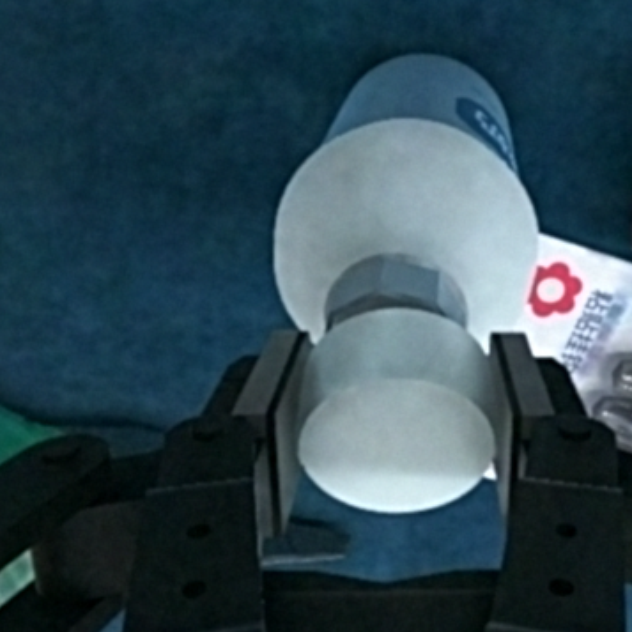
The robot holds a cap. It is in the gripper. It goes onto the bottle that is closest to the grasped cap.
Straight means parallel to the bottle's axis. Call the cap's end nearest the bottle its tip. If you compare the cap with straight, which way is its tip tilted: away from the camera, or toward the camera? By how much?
Toward the camera, 8.1 degrees
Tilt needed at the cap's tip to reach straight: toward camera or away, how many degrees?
Away, 8.1°
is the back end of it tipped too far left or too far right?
right
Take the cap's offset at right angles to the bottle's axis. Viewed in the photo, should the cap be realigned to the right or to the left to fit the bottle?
Left
